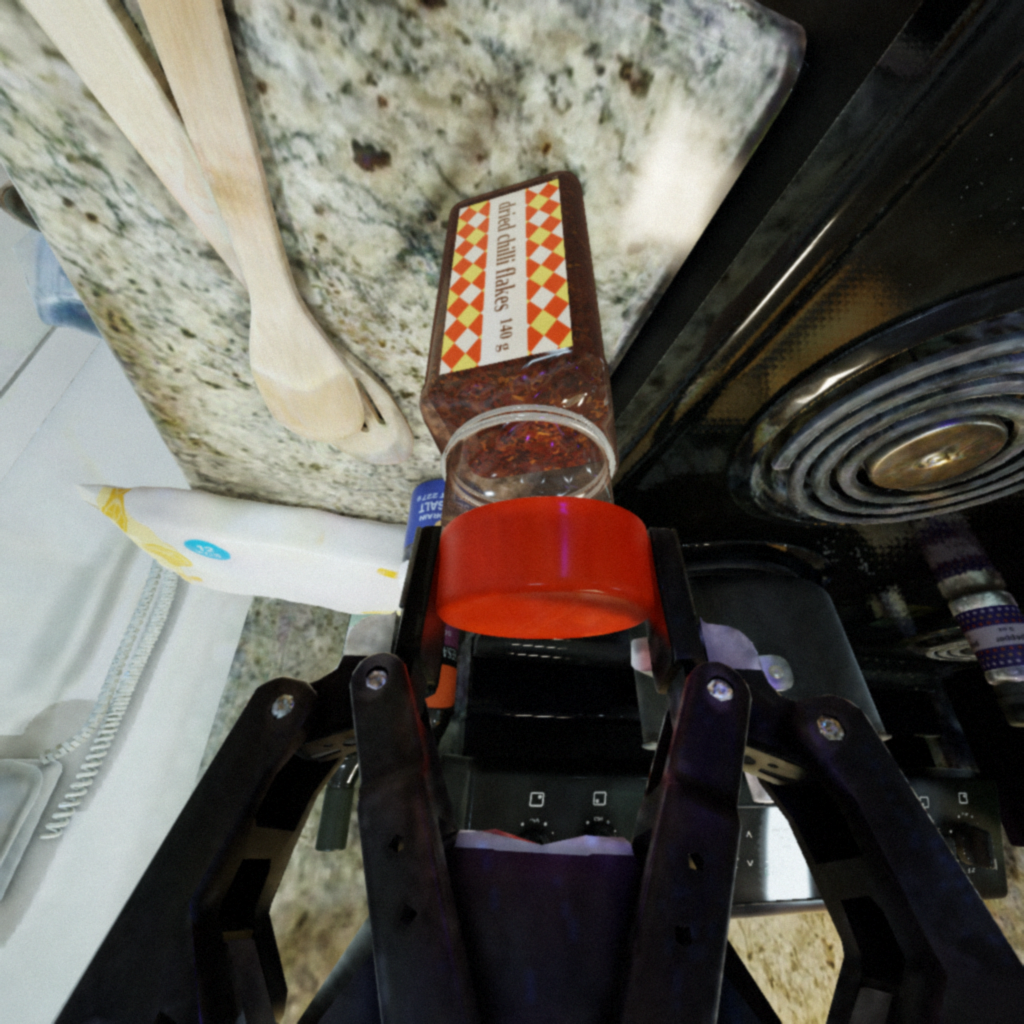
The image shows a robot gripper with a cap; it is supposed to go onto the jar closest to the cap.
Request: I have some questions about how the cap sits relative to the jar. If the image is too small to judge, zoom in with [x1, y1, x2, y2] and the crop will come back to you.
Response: [330, 370, 700, 740]
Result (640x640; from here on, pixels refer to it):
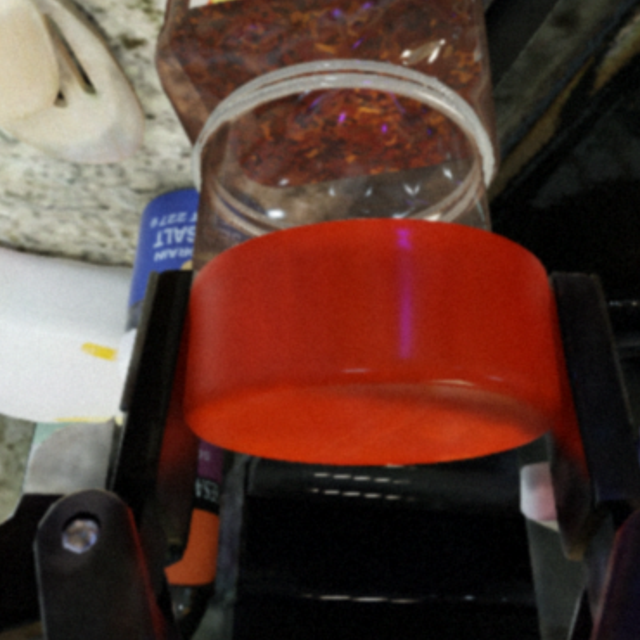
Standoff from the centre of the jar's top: 4 mm
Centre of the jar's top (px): [342, 280]
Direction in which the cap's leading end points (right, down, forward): [0.01, -0.90, 0.44]
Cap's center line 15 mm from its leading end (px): [368, 386]
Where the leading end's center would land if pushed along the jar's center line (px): [366, 272]
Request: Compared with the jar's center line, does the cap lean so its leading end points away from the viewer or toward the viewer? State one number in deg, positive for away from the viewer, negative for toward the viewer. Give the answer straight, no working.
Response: -4
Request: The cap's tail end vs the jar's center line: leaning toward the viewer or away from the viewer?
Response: Away
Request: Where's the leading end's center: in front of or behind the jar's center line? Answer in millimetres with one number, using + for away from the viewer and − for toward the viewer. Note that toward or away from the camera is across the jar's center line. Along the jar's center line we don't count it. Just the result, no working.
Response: -3
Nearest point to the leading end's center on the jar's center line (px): [342, 303]
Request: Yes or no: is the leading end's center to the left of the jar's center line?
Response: No
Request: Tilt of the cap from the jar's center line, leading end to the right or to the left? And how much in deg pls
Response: 0°
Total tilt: 4°
